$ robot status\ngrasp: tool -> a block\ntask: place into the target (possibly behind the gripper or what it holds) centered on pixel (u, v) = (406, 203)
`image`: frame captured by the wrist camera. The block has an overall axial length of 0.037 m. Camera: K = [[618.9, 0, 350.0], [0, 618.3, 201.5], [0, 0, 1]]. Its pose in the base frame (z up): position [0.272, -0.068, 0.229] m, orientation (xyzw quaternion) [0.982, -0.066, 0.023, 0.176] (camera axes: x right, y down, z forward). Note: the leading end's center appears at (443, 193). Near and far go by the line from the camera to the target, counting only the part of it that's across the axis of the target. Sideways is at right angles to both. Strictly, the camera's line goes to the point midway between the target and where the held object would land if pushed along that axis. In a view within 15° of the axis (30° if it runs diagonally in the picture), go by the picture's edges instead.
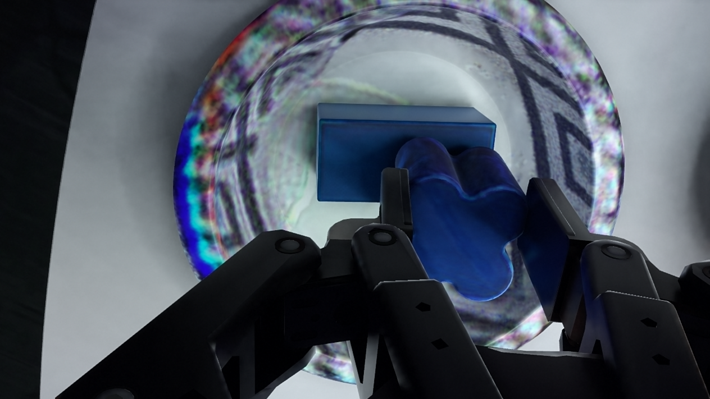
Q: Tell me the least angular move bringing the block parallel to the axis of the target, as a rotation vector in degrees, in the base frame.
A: [-2, 6, 0]
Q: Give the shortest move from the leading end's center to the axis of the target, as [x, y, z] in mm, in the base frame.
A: [-12.2, -2.8, 0.0]
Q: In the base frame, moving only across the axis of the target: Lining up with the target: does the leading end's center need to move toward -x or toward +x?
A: -x
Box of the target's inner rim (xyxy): [213, 4, 592, 363]
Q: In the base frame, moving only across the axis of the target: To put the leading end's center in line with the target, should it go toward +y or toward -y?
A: -y
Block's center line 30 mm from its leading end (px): (454, 231)
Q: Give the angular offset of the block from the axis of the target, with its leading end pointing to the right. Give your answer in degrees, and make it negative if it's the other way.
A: 6
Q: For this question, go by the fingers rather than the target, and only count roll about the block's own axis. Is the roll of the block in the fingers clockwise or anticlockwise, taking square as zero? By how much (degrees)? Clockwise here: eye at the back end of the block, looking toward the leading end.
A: Clockwise, 6°
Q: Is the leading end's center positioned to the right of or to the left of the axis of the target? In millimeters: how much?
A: Right, 12.4 mm
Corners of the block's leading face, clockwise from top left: (400, 131), (511, 150), (483, 250), (380, 233)
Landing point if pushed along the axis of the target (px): (441, 190)
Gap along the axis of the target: 2.7 mm
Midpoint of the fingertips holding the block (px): (462, 201)
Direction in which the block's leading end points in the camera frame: [0.03, -0.38, 0.92]
